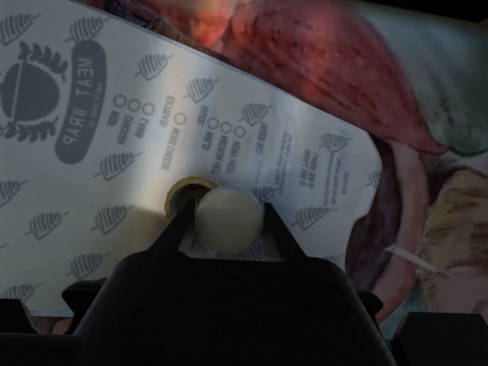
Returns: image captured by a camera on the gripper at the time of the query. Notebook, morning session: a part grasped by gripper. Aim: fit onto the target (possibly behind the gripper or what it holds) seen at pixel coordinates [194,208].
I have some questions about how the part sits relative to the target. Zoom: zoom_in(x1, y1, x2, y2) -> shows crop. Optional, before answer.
zoom_in(90, 126, 330, 366)
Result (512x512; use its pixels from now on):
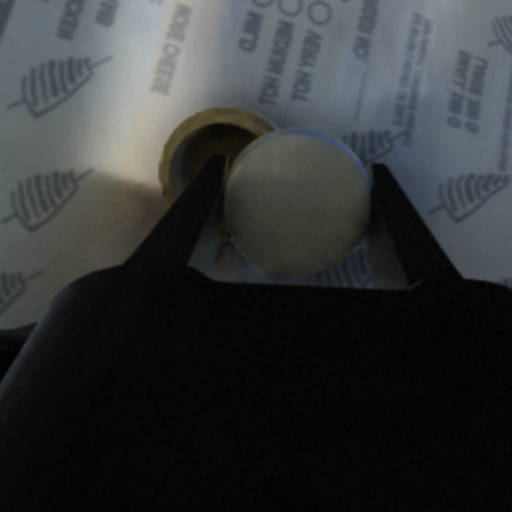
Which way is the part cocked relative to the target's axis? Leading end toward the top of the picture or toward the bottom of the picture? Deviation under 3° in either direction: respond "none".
up
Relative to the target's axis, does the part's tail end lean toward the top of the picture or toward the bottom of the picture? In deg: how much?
down, 11°
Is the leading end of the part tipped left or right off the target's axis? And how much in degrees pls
left, 1°
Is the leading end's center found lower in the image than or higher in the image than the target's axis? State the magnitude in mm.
lower, 5.3 mm
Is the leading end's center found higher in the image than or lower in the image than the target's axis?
lower
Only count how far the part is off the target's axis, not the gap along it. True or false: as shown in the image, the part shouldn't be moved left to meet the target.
False
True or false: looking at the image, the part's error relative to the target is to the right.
True
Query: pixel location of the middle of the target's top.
(222, 175)
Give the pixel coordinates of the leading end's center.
(297, 196)
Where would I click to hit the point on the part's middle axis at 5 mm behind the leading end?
(297, 203)
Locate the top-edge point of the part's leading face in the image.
(297, 126)
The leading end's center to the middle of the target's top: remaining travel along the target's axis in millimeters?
Hard to tell from nearly end-on: roughly 3 to 21 mm. A side view would help.
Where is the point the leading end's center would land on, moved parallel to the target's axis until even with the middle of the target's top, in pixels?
(297, 193)
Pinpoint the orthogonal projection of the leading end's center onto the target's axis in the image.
(219, 178)
